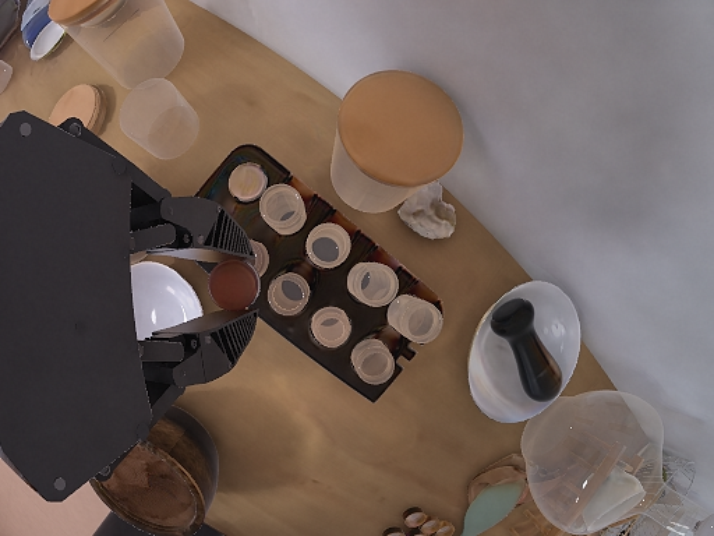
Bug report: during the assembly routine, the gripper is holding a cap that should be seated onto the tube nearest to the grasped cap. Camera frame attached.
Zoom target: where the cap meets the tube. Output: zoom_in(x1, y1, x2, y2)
zoom_in(140, 210, 310, 380)
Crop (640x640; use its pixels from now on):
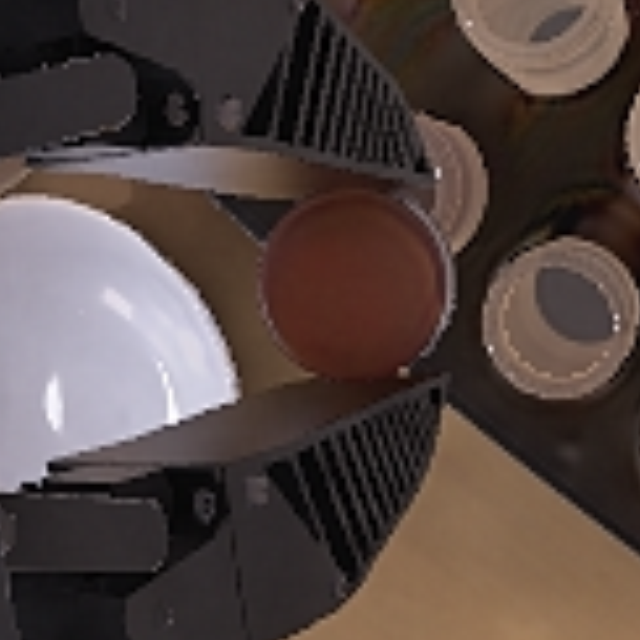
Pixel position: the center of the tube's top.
(376, 186)
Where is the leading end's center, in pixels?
(363, 281)
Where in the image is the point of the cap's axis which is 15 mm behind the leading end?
(350, 285)
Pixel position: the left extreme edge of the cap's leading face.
(271, 280)
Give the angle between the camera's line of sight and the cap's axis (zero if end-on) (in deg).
8°
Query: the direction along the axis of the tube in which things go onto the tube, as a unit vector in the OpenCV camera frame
[-0.13, -0.01, 0.99]
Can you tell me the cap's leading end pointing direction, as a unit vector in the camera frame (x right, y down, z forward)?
[-0.24, 0.00, 0.97]
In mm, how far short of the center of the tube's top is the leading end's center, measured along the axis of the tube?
Hard to tell when looking along the axis: roughly 0 to 18 mm. A side view would help.
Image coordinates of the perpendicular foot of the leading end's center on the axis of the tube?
(355, 185)
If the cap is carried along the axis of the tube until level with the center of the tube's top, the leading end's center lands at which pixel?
(384, 275)
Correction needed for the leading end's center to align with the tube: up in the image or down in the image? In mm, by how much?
Up, 15.4 mm
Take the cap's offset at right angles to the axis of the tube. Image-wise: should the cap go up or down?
Up
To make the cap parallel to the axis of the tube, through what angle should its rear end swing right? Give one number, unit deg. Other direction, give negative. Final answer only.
-7
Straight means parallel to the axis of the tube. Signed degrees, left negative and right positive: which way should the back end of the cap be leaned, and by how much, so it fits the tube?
-7°
